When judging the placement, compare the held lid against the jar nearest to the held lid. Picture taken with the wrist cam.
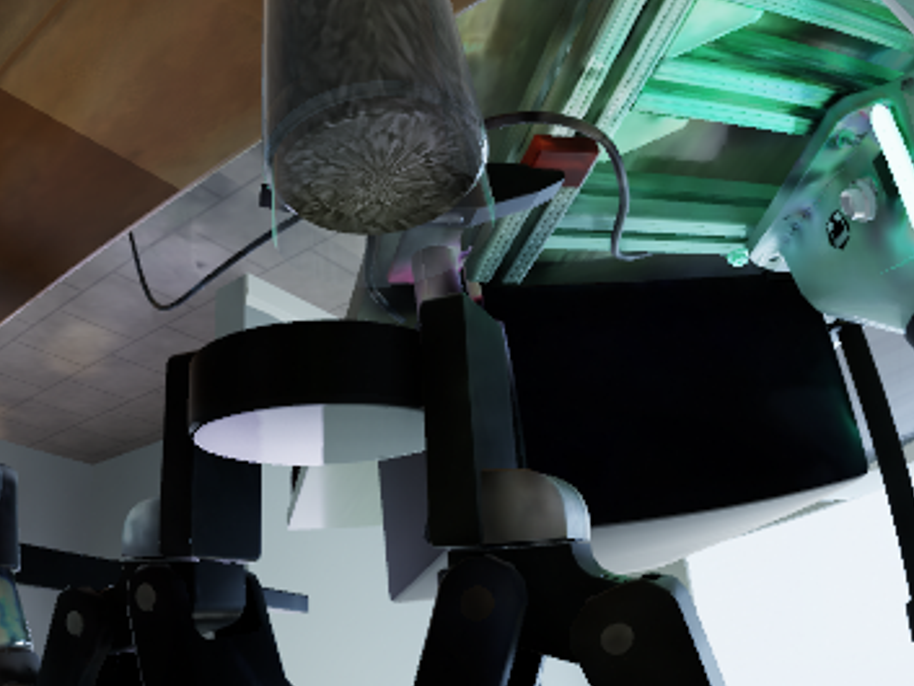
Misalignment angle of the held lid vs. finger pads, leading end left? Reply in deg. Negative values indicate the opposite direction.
2
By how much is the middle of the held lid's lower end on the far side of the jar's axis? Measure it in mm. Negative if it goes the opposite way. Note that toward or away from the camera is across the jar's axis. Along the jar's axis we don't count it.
6
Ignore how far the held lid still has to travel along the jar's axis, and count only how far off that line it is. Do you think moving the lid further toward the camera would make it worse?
No
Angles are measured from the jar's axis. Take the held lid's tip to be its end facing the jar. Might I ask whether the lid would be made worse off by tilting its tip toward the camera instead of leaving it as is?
Yes
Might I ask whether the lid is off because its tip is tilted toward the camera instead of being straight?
Yes
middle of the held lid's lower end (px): (322, 369)
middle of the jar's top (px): (378, 178)
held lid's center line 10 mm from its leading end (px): (324, 426)
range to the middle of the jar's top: 13.7 cm
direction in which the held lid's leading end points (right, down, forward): [-0.04, -0.89, 0.45]
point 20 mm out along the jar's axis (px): (389, 269)
